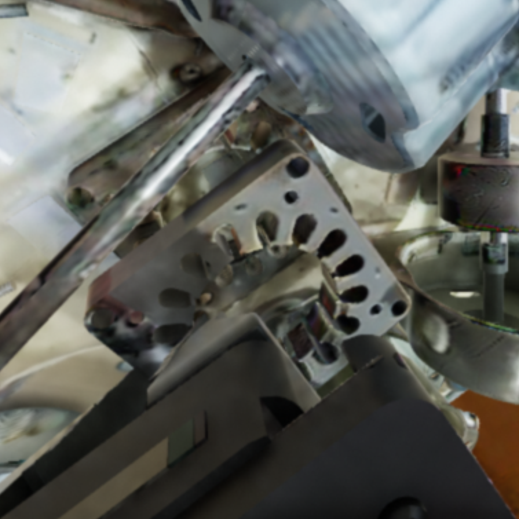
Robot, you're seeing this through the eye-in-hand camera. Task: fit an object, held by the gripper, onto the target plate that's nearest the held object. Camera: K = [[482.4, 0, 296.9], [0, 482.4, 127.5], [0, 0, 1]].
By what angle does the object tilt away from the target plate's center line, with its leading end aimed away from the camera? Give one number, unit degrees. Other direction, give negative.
4
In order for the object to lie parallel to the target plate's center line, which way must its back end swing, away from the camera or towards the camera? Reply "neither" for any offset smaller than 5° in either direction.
neither
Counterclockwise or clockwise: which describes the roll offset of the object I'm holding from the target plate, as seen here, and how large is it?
Counterclockwise, 3°.
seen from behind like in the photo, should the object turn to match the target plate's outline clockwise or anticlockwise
clockwise
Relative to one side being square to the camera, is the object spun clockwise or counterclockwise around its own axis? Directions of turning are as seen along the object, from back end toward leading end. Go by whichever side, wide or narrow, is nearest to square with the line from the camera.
counterclockwise
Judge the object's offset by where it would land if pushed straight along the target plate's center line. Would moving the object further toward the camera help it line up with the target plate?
Yes
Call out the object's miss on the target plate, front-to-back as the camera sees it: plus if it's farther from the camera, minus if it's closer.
+19.2 mm
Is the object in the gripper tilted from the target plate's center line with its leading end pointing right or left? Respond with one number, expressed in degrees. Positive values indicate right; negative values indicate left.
0
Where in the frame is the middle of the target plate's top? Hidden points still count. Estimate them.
(226, 207)
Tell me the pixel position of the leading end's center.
(257, 288)
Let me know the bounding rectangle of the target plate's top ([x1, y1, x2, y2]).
[53, 56, 359, 334]
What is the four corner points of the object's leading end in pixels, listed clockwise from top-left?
(77, 291), (288, 131), (398, 286), (231, 422)
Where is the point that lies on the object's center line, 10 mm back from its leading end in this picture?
(265, 308)
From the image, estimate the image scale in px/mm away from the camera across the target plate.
2.5
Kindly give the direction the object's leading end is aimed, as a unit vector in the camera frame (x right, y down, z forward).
[-0.32, -0.29, 0.90]
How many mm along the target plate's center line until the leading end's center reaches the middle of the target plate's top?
21.2 mm
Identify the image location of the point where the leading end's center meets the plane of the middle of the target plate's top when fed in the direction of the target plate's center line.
(241, 250)
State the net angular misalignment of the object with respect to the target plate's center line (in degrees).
4°
